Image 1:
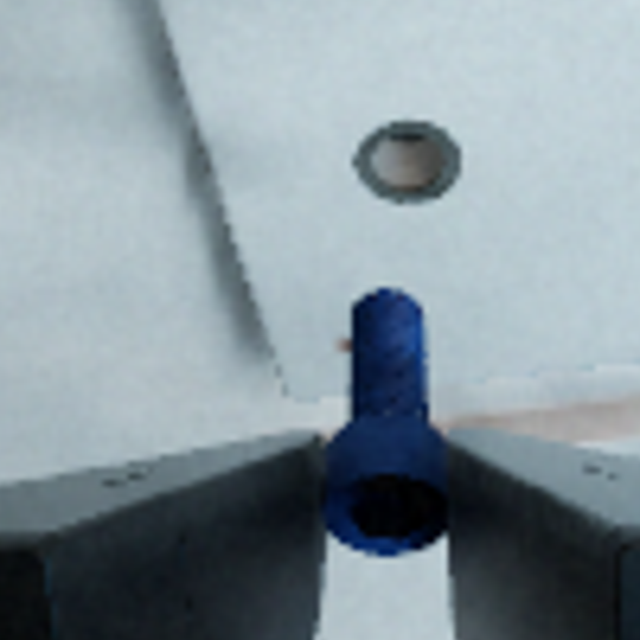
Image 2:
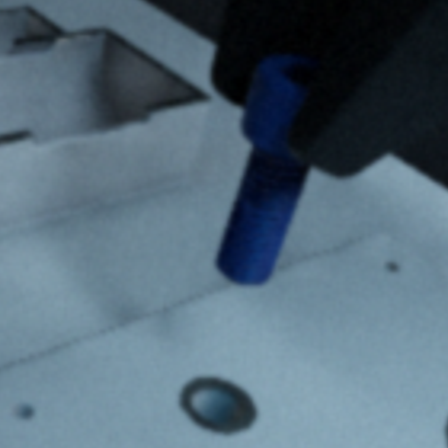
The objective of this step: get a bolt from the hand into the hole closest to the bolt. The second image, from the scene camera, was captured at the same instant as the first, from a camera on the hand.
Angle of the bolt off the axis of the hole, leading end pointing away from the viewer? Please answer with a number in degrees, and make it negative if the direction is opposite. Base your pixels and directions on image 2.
0
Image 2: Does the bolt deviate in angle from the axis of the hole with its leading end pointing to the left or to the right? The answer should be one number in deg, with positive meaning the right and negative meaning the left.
-1
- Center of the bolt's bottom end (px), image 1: (387, 315)
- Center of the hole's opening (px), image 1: (408, 162)
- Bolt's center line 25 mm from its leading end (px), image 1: (387, 490)
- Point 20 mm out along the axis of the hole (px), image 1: (409, 272)
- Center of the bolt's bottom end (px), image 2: (242, 270)
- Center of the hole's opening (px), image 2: (218, 404)
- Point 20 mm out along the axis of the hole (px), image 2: (252, 305)
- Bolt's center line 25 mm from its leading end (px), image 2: (298, 103)
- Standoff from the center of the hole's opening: 0.025 m
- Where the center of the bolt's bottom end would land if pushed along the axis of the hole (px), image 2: (201, 397)
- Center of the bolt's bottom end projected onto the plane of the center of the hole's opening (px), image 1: (388, 175)
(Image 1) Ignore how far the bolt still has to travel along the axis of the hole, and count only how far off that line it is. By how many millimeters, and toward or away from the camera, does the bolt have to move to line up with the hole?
2 mm toward the camera.
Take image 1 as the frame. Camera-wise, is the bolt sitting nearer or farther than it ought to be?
farther
